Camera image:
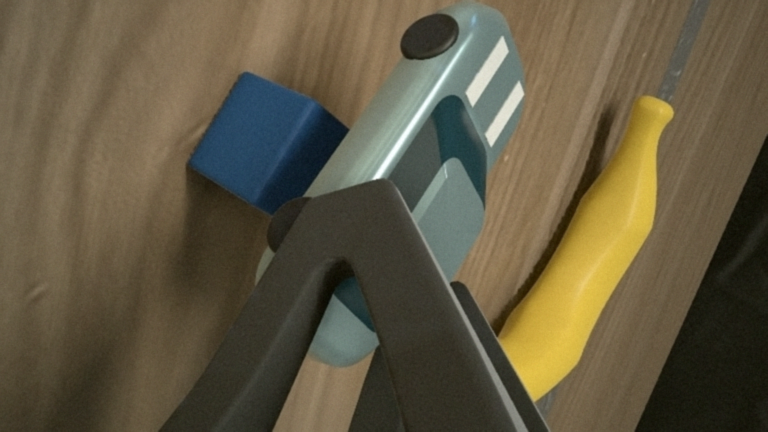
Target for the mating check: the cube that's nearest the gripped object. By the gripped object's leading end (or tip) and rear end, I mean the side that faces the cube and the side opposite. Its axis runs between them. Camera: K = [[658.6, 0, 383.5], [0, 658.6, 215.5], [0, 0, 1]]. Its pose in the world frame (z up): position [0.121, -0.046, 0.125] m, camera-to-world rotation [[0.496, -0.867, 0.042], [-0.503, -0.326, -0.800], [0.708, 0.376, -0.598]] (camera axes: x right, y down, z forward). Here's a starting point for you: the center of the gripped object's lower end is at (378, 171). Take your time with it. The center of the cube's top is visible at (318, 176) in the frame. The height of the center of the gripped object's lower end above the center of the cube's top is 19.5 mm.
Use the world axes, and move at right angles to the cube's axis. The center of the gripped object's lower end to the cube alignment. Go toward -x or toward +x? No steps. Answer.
-x
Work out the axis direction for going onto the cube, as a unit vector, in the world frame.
[0.00, 0.00, -1.00]
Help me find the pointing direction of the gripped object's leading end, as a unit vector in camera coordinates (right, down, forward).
[-0.75, -0.28, 0.60]
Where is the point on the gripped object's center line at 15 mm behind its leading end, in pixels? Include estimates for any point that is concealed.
(441, 190)
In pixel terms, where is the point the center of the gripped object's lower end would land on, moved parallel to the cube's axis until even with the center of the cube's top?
(313, 140)
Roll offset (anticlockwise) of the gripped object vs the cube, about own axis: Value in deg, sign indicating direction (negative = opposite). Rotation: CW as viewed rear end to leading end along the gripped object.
-12.5
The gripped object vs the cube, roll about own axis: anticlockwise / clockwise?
Clockwise
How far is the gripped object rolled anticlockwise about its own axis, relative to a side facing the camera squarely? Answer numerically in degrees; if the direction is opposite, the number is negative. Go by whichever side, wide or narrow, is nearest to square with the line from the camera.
-25.4
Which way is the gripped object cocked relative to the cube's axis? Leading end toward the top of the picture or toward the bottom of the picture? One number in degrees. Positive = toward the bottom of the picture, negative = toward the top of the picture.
+6.1
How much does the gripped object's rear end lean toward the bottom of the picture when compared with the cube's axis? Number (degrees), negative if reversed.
-6.1
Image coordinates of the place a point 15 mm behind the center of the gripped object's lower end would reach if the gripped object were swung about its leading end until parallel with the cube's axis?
(437, 199)
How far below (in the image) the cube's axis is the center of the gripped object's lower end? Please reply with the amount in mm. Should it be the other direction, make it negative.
-6.4
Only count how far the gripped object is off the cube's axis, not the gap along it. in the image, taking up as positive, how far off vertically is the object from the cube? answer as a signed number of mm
+6.4 mm
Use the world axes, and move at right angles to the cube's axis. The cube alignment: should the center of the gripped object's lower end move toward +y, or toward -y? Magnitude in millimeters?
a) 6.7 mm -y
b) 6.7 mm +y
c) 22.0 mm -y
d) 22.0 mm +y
a
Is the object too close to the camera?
Yes.
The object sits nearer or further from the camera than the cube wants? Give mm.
Nearer, 6.2 mm.
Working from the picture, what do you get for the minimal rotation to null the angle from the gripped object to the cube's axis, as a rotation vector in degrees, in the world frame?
[1, -6, 0]
